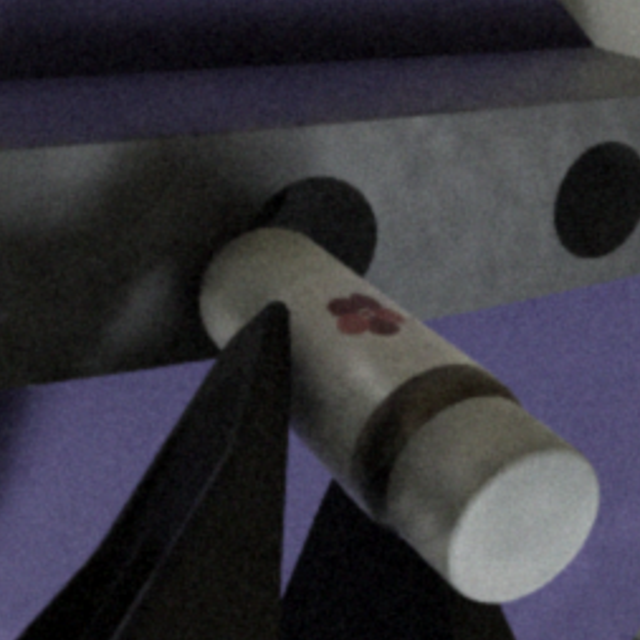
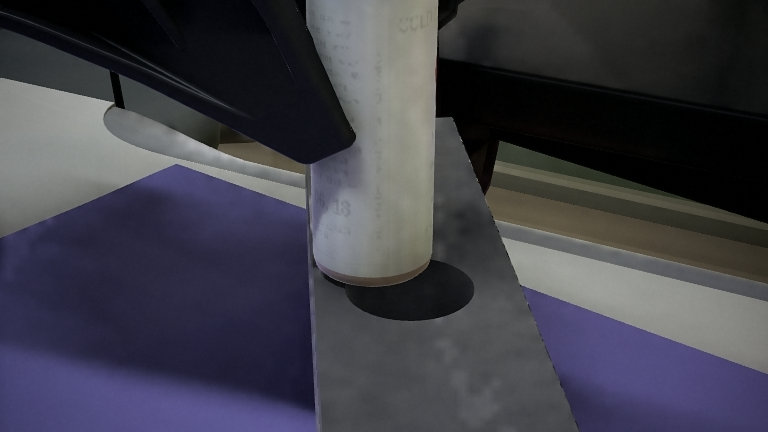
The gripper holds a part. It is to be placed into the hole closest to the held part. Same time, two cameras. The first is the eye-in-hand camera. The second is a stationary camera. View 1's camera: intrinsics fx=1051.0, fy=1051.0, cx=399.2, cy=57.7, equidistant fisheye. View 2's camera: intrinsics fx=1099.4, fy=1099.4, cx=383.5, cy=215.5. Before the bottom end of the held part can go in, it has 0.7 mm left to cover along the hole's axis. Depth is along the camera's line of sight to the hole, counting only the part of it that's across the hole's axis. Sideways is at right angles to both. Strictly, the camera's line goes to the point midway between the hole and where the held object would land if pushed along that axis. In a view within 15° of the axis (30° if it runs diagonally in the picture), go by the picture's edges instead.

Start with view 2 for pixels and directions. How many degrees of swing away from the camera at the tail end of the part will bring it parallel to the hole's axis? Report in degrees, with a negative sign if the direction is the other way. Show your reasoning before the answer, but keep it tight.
If it were straight, the part would be seen about 62° from end-on
It's seen about 62° from end-on
Its tail end leans 62 - 62 = 0°
So: 0
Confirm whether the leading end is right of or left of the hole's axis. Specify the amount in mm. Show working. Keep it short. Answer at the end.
Leading end at (372, 261), hole at (409, 287)
Gap along the axis ≈ 0.7 mm
Pushed straight in, it lands at (372, 265)
Its miss has a component of 37.0 px left
Scale that way ≈ 5.05 px/mm
Offset = 37.0 / 5.05 = 7.3 mm
So: Left, 7.3 mm
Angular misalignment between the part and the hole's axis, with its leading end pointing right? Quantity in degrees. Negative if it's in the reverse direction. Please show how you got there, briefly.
Leading end at (372, 261)
50 mm back along its center line: (372, 18)
If it were straight, that would be at (370, 18)
The difference has a component of 1.8 px right
At about 5.5 px/mm, that's 1.8 / 5.5 = 0.3 mm
Its tail end leans asin(0.3 / 50) = 0° that way
So: 0
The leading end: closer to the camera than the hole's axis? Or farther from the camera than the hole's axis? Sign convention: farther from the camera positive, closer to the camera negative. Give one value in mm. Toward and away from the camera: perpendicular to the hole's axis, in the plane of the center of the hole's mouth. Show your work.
View 2: leading end at (372, 261), hole at (409, 287)
View 1: leading end at (261, 289), hole at (313, 245)
Let g be the gap along the axis, d the offset away from view 2's camera, and s the offset to the right in view 2
s ≈ -7.3 mm
In view 2 it looks 5.1 mm out along the axis: 0.87 g + 0.49 d + 0.01 s = 5.1
In view 1 it looks -2.3 mm out along the axis: 0.53 g - 0.68 d - 0.5 s = -2.3
Solving: g = 0.7 mm, d = 9.3 mm
So: 9.3
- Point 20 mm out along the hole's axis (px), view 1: (366, 287)
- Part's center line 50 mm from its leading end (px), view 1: (406, 422)
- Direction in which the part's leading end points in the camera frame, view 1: [-0.49, -0.17, 0.86]
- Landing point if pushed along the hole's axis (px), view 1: (259, 288)
